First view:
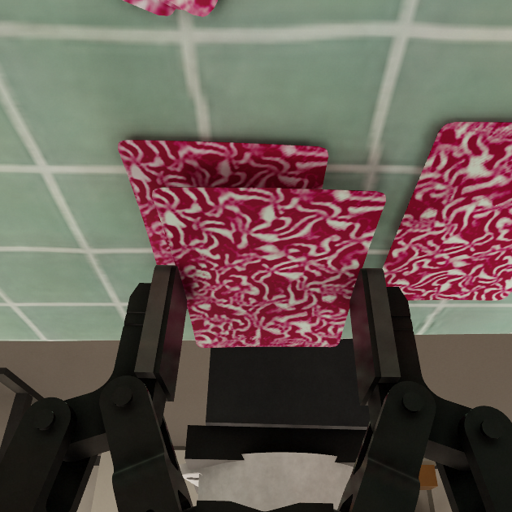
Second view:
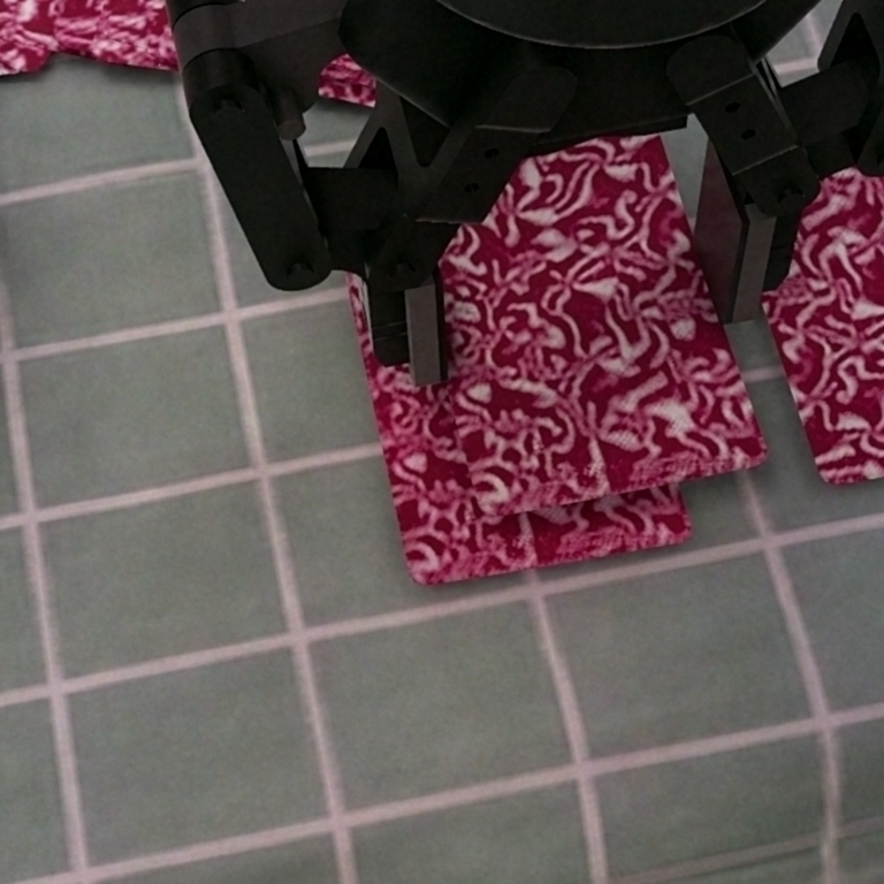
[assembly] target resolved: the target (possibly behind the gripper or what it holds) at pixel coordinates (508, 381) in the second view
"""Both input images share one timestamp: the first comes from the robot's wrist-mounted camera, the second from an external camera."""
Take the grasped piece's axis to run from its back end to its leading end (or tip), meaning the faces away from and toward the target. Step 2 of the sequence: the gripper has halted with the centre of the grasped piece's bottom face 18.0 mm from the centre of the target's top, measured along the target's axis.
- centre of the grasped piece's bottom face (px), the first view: [268, 281]
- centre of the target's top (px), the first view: [230, 242]
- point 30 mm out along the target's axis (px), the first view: [226, 318]
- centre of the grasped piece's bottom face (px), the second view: [571, 311]
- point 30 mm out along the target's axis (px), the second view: [512, 301]
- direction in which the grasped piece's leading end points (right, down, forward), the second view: [0.01, 0.49, 0.87]
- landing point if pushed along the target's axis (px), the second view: [567, 358]
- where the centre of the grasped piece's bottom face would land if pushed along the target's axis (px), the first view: [268, 237]
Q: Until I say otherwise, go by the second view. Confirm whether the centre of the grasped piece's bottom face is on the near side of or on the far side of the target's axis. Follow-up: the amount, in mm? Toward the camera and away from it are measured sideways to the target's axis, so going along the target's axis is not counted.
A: far side, 6.5 mm
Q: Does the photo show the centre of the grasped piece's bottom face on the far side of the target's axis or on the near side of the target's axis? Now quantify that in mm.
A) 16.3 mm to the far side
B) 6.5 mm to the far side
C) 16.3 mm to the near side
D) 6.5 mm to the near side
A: B
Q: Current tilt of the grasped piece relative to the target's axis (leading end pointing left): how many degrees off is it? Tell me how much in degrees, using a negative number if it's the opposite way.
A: -0.6
